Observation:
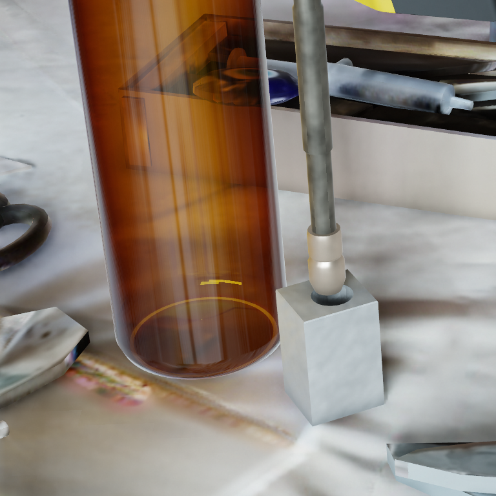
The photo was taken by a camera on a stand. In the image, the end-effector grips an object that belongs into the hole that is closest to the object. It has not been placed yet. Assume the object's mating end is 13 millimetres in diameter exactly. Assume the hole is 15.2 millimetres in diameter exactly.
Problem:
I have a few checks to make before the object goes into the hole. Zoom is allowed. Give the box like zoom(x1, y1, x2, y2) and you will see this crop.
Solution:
zoom(230, 140, 420, 330)
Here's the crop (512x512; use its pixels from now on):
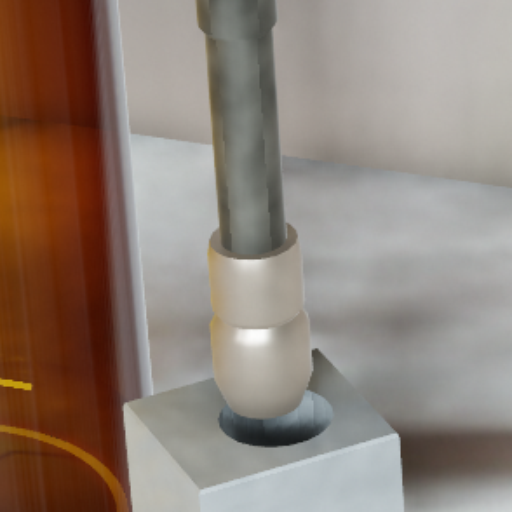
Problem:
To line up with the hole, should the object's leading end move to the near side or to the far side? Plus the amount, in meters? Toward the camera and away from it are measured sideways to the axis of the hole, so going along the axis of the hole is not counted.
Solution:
Near side, 0.001 m
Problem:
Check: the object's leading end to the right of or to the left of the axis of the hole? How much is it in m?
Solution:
Left, 0.001 m
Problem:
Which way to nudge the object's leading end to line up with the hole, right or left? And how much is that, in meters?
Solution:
Right, 0.001 m
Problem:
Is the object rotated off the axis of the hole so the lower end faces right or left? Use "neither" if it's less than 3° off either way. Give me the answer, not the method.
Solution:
neither
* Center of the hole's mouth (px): [275, 416]
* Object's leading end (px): [265, 406]
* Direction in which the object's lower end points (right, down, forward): [0.08, 0.87, 0.49]
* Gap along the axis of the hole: 0.001 m
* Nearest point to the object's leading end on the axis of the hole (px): [275, 411]
